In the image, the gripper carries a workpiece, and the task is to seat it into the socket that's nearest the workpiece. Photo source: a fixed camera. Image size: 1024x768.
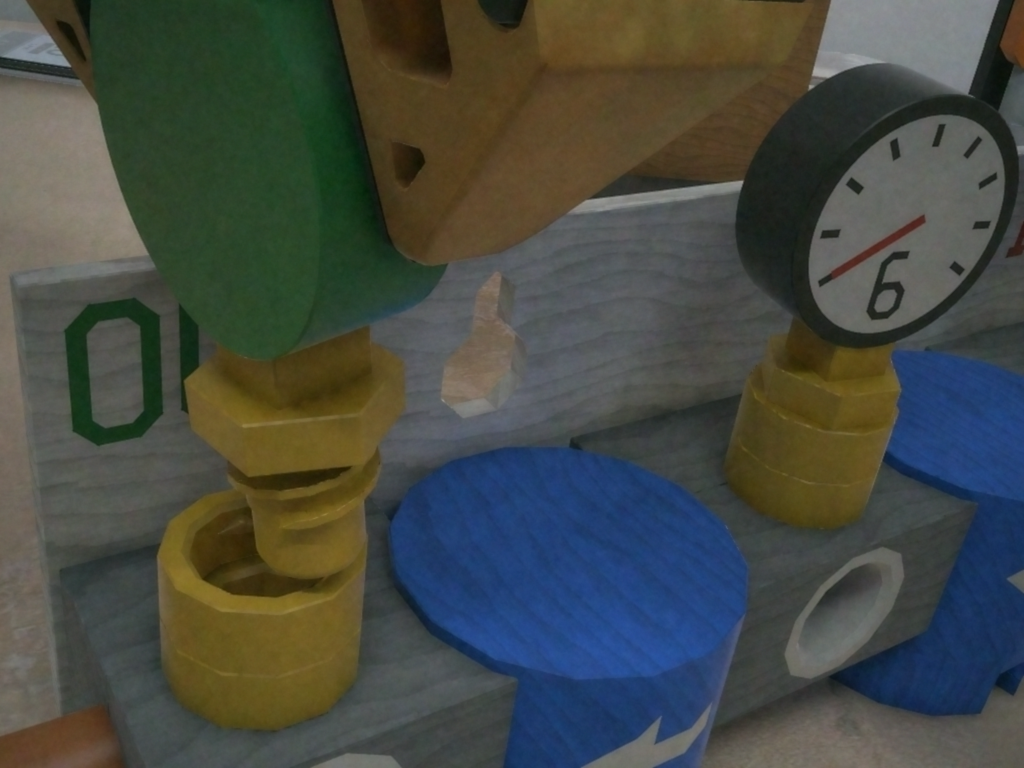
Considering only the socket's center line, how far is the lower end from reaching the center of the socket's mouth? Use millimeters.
3.9 mm
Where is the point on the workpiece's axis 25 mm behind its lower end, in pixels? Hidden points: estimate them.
(298, 396)
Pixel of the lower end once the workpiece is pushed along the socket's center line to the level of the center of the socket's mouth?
(311, 570)
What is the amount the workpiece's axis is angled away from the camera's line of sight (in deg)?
51 degrees
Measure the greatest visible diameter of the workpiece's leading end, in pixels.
106 px
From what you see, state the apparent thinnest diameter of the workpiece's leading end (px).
65 px
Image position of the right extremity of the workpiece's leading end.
(364, 544)
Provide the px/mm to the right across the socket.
7.1
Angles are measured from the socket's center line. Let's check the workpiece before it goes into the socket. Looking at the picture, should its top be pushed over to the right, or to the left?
Right
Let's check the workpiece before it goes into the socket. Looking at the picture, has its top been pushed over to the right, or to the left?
Left
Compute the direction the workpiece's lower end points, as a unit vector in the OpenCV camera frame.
[-0.02, 0.86, 0.52]
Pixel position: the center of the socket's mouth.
(265, 543)
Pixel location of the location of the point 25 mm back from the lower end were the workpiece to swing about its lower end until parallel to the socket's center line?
(319, 396)
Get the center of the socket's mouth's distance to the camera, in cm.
17.1 cm
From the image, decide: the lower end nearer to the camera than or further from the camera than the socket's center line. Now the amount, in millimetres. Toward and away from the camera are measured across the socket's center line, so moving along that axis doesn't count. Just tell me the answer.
nearer, 6.0 mm
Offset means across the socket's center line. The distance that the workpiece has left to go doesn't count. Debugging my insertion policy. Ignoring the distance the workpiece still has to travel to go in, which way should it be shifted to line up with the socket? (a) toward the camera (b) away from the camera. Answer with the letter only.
b
